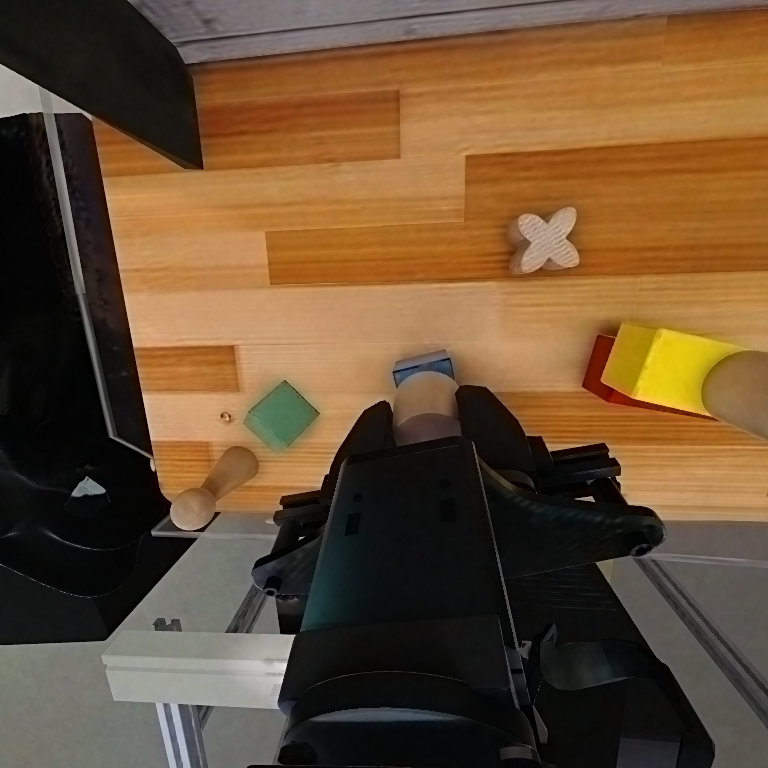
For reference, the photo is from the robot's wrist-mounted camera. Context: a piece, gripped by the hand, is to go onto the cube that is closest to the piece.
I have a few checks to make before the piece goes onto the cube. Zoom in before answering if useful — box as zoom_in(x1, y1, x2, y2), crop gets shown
zoom_in(340, 290, 520, 470)
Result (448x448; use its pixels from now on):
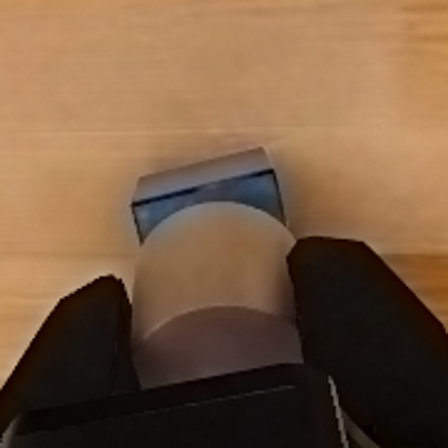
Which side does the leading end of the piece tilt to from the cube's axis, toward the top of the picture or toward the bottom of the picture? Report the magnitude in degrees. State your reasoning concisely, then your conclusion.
Leading end at (218, 274)
20 mm back along its center line: (223, 344)
If it were straight, that would be at (221, 312)
The difference has a component of 33.6 px toward the bottom of the picture
At about 6.2 px/mm, that's 33.6 / 6.2 = 5.4 mm
Its tail end leans asin(5.4 / 20) = 16° that way, so its leading end points toward the top of the picture
Answer: up, 16 degrees
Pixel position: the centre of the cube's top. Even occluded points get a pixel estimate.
(218, 258)
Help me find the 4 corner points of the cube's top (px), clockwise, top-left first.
(127, 202), (275, 166), (309, 314), (165, 345)
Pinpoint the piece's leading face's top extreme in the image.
(222, 199)
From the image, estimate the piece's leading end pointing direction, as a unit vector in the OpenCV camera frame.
[0.07, -0.49, 0.87]
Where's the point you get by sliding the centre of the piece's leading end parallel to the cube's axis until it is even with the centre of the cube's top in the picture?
(216, 241)
